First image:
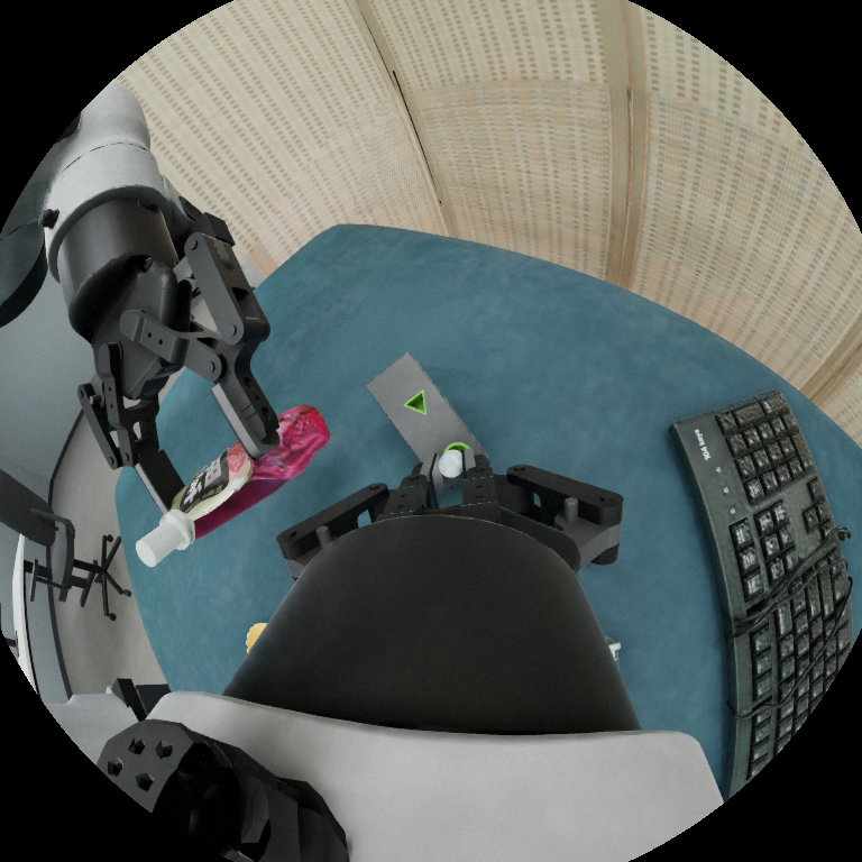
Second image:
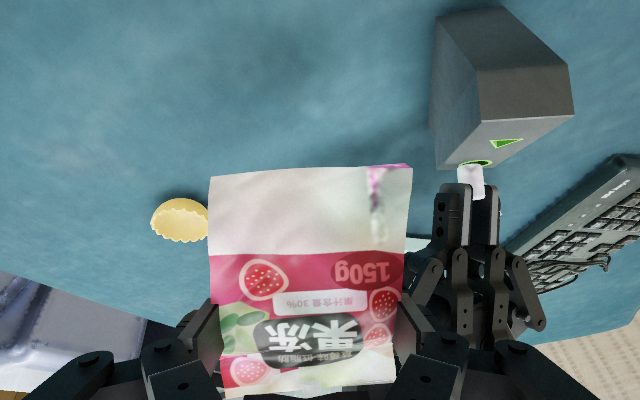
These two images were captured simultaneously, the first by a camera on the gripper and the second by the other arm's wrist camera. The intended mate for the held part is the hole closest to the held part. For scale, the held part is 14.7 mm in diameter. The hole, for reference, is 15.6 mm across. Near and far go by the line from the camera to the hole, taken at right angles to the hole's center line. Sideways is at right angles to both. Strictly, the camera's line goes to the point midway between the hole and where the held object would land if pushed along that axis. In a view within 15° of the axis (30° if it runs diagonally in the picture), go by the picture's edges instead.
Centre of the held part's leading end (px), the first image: (453, 460)
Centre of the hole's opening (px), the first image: (458, 457)
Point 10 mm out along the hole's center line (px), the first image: (457, 459)
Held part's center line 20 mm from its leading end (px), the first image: (450, 465)
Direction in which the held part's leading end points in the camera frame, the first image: [0.13, -0.03, 0.99]
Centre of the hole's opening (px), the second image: (475, 164)
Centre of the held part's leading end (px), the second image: (469, 166)
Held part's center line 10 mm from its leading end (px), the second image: (470, 181)
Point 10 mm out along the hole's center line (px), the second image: (476, 179)
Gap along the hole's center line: 1.3 mm
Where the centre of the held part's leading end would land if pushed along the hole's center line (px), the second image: (468, 164)
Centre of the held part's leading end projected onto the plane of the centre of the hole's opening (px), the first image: (453, 460)
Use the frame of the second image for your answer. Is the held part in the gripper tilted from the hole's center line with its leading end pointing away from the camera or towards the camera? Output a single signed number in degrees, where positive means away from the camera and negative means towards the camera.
1.3
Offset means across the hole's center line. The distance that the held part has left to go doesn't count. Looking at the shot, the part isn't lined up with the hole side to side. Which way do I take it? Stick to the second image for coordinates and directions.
Right
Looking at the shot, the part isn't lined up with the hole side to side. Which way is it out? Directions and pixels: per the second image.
Left
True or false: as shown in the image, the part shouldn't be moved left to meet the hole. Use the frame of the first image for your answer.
True
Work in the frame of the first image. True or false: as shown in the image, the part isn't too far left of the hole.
False
